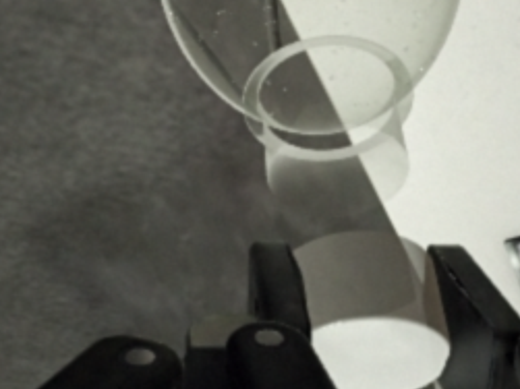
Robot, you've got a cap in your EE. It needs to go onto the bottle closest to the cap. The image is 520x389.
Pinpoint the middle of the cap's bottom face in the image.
(354, 277)

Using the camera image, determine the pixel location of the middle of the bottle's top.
(327, 106)

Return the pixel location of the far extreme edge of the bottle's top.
(336, 161)

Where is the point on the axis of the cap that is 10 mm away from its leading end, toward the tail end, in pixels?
(361, 324)

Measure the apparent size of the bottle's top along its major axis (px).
172 px

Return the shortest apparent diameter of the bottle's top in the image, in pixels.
119 px

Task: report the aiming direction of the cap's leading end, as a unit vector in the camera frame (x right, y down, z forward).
[0.03, -0.71, 0.70]

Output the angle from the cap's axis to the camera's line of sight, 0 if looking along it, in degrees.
57°

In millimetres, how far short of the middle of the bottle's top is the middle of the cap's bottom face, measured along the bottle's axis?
27 mm

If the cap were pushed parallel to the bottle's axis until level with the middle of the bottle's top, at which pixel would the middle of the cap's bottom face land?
(338, 170)

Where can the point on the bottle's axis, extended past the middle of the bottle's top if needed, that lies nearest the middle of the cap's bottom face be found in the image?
(343, 214)

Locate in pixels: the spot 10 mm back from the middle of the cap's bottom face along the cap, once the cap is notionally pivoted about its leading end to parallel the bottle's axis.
(361, 323)

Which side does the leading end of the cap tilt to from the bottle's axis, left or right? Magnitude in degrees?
0°

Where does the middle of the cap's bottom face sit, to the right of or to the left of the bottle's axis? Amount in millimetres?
0 mm

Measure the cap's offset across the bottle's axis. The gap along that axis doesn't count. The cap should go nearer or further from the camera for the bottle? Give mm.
Nearer, 20 mm.
